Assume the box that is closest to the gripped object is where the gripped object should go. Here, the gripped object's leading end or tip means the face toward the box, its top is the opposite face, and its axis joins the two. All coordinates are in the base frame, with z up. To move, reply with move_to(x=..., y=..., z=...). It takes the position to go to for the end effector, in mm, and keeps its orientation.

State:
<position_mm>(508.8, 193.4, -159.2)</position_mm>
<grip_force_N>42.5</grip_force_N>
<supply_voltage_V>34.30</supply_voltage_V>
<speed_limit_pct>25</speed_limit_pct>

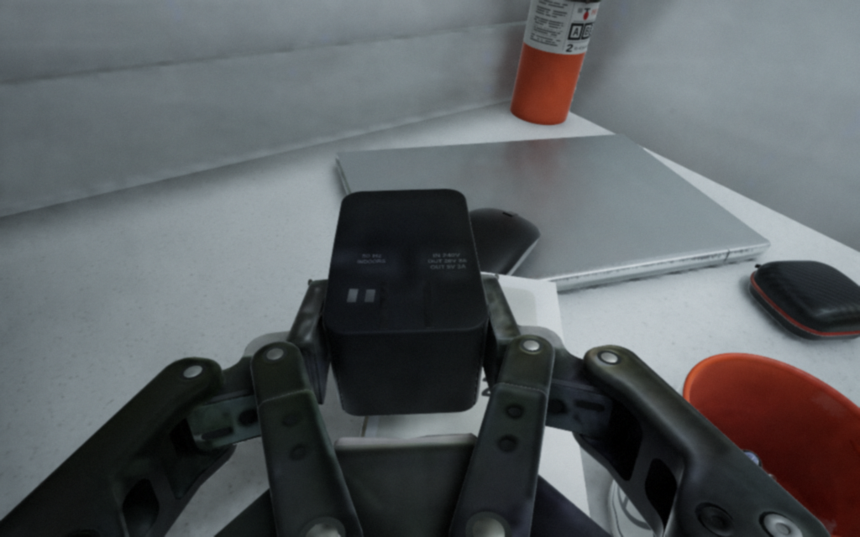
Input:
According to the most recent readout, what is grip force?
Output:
42.5 N

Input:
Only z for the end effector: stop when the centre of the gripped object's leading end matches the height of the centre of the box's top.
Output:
move_to(x=508.8, y=193.4, z=-187.9)

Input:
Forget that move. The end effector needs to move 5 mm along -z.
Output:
move_to(x=508.8, y=193.4, z=-164.2)
